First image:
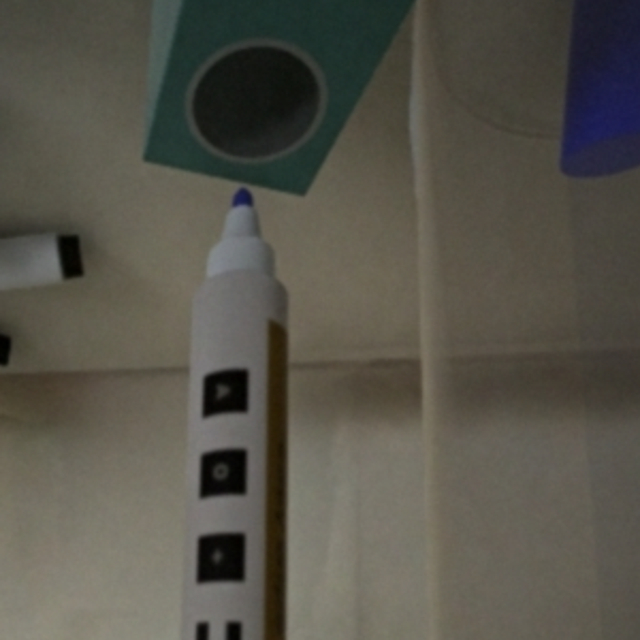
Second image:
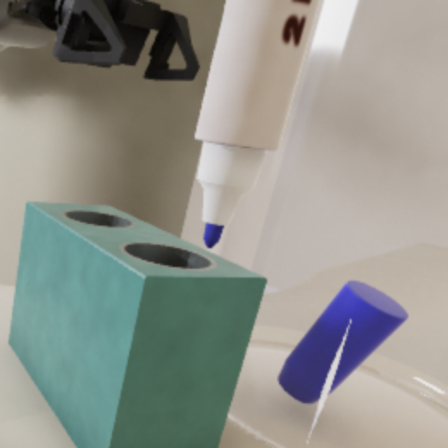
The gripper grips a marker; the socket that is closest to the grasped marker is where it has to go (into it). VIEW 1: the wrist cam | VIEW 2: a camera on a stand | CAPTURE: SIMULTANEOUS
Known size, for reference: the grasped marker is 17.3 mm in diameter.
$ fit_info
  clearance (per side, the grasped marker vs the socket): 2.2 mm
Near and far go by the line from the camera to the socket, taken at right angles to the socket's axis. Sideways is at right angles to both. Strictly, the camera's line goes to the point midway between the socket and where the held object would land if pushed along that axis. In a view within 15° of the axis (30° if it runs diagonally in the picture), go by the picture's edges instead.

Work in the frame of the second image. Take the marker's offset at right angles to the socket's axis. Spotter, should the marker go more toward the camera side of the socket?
No
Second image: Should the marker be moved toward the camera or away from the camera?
away from the camera
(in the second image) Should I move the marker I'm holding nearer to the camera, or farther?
I should move it farther.
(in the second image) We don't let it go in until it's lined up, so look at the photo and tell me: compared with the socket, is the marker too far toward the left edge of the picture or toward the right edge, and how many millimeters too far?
Toward the right edge, 9 mm
